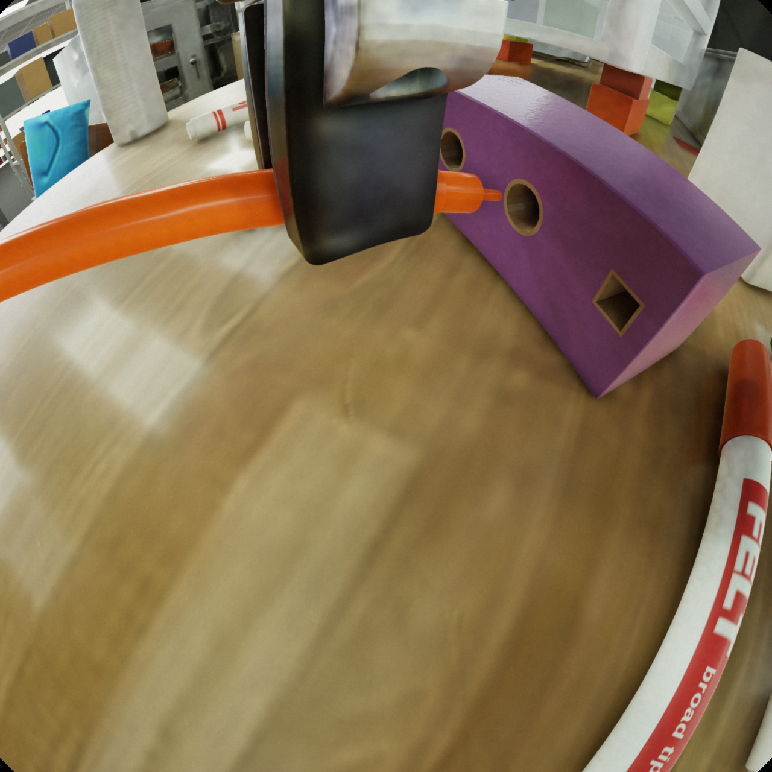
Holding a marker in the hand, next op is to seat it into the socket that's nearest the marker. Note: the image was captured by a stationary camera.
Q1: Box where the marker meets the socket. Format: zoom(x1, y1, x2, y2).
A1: zoom(390, 130, 550, 290)
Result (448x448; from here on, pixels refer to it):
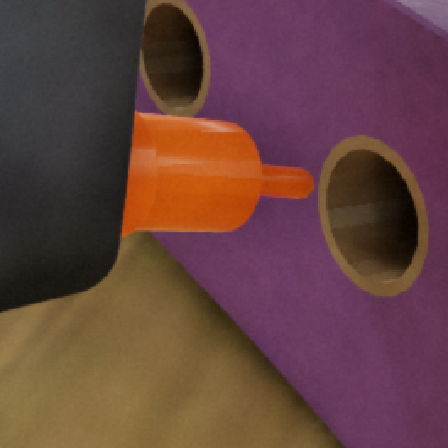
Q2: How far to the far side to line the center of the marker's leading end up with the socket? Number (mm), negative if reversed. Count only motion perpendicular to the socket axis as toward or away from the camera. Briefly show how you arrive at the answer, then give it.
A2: Leading end at [308, 184], socket at [370, 216]
Gap along the axis ≈ 3.4 mm
Pushed straight in, it lands at [340, 179]
Its miss has a component of 21.7 px to the far side
Scale that way ≈ 7.69 px/mm
Offset = 21.7 / 7.69 = 2.8 mm
Answer: -2.8
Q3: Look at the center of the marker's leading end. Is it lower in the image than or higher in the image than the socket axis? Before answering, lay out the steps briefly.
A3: Leading end at [308, 184], socket at [370, 216]
Gap along the axis ≈ 3.4 mm
Pushed straight in, it lands at [340, 179]
Its miss has a component of 40.5 px toward the top of the picture
Scale that way ≈ 12.02 px/mm
Offset = 40.5 / 12.02 = 3.4 mm
Answer: Higher
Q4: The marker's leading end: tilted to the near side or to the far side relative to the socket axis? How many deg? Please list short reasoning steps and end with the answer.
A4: If it were straight, the marker would be seen about 52° from end-on
It's seen about 42° from end-on
Its tail end leans 52 - 42 = 10° to the near side, so its leading end points to the far side
Answer: Far side, 10 degrees
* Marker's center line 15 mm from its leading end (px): [167, 174]
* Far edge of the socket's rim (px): [328, 221]
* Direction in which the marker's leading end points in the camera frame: [0.86, -0.27, 0.43]
